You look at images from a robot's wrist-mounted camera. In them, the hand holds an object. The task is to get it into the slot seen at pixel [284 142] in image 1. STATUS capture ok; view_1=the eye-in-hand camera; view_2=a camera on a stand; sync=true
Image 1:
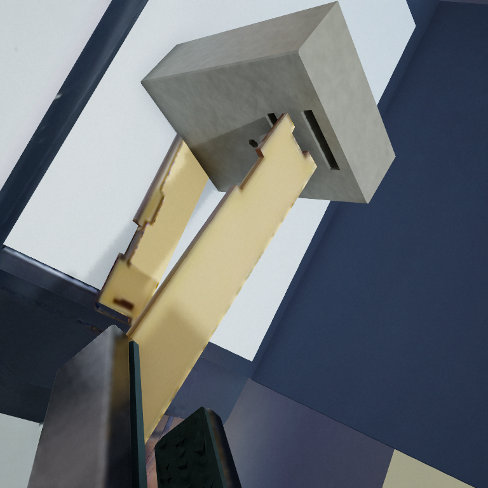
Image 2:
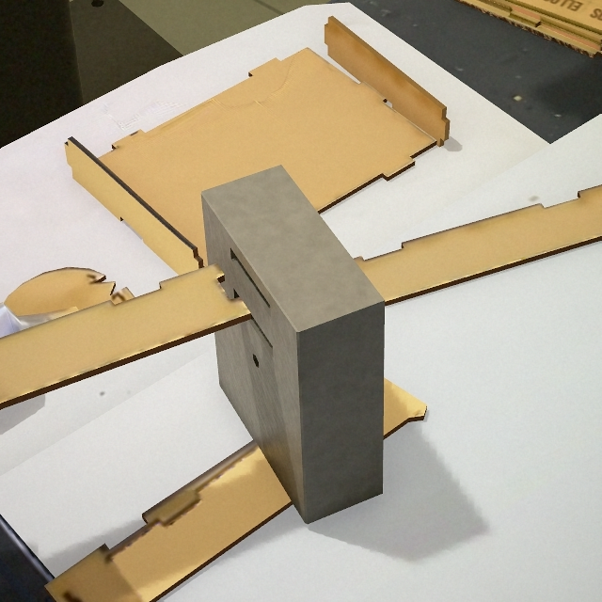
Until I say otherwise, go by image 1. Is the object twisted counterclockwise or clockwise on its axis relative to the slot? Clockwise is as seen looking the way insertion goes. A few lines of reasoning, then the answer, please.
Across its leading end, its midline runs from [284, 113] to [314, 166]
Matched to the slot, that would run from [285, 112] to [313, 166]
So it's rolled about 2° counterclockwise
Answer: counterclockwise
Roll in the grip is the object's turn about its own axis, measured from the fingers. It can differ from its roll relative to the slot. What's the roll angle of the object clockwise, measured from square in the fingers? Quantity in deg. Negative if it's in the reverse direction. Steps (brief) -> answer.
Across its leading end, its midline runs from [284, 113] to [314, 166]
Square in the fingers, that would run from [279, 114] to [319, 165]
So it's rolled about 11° clockwise
Answer: 11
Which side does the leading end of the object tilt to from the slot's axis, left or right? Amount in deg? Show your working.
Leading end at [300, 140]
50 mm back along its center line: [228, 247]
If it were straight, that would be at [225, 246]
The difference has a component of 3.0 px right
At about 3.15 px/mm, that's 3.0 / 3.15 = 1.0 mm
Its rear end leans asin(1.0 / 50) = 1° that way, so its leading end points left
Answer: left, 1°
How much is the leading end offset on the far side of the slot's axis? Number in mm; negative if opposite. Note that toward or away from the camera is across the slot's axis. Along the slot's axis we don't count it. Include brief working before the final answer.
Image 1: leading end at [300, 140], slot at [284, 142]
Image 2: leading end at [234, 290], slot at [253, 322]
Let g be the gap along the axis, d the offset away from image 1's camera, and s the offset to the right in image 1
s ≈ 4.3 mm
In image 1 it looks -3.8 mm out along the axis: 0.81 g + 0.58 d - 0.01 s = -3.8
In image 2 it looks -10.8 mm across the axis (down is positive): 0.99 d + 0.16 s = -10.8
Solving: g = 3.7 mm, d = -11.6 mm
Answer: -11.6
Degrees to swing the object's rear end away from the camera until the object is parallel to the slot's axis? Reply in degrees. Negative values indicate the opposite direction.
1
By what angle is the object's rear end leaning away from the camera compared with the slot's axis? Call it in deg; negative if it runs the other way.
-1
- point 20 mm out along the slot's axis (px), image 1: [258, 179]
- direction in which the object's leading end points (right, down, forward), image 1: [0.50, -0.77, 0.40]
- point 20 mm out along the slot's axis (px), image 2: [191, 344]
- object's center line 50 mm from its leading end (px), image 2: [75, 345]
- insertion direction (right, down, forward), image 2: [0.90, -0.33, 0.29]
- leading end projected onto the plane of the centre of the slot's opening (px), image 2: [245, 286]
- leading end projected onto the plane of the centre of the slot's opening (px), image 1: [305, 133]
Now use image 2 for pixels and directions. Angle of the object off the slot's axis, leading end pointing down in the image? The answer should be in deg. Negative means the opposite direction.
1
